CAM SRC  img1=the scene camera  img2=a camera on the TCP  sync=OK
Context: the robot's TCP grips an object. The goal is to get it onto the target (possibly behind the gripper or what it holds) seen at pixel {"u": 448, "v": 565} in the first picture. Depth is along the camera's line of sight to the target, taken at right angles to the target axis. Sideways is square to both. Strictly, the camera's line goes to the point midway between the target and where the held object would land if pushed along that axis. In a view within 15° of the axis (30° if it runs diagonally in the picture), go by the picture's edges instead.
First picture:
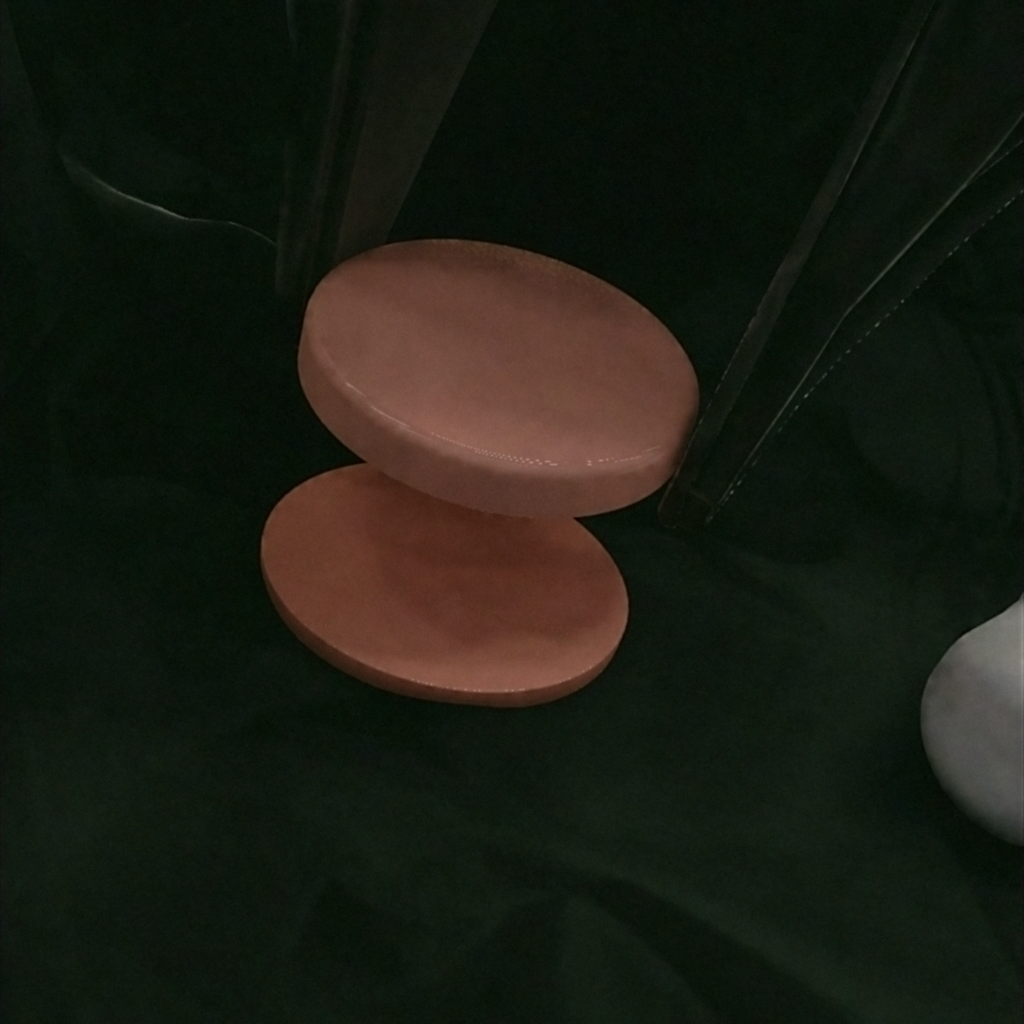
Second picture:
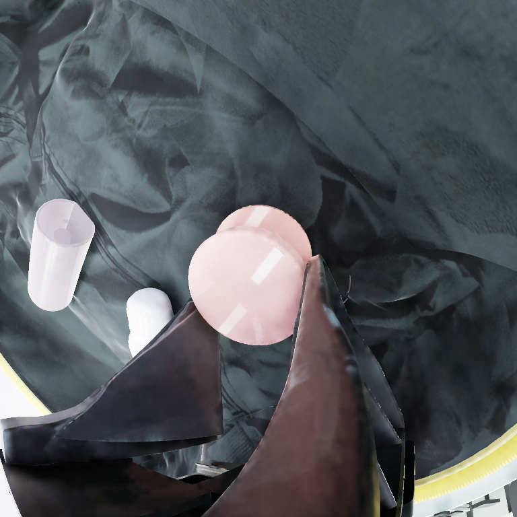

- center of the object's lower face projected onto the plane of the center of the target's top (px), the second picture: (264, 260)
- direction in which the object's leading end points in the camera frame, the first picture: [-0.23, 0.76, 0.61]
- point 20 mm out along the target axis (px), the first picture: (476, 456)
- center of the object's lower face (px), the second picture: (249, 286)
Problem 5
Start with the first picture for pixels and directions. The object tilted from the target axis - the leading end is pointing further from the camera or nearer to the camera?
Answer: further
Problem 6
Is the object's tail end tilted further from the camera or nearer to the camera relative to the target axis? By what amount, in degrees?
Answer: nearer, 5 degrees
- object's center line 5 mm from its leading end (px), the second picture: (245, 291)
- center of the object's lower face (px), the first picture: (495, 389)
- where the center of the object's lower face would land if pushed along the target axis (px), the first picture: (452, 553)
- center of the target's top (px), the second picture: (260, 256)
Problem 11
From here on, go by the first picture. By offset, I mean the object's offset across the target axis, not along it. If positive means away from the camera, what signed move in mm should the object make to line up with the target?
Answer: -3.3 mm
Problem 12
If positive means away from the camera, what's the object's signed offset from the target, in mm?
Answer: +3.3 mm
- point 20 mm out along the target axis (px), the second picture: (250, 271)
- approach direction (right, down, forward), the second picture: [0.25, -0.39, 0.89]
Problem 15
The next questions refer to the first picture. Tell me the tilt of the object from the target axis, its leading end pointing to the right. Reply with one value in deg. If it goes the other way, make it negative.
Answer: -1
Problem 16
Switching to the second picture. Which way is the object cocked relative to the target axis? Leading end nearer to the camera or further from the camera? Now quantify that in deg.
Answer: further, 1 degree
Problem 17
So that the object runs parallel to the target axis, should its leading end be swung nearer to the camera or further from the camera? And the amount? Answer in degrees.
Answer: nearer, 1 degree
